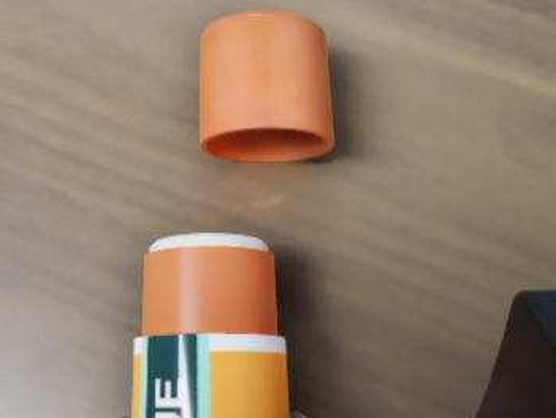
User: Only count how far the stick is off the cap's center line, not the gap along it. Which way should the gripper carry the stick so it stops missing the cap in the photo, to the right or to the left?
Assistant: It should carry it to the right.

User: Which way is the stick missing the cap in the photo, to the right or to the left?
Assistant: It's missing it to the left.
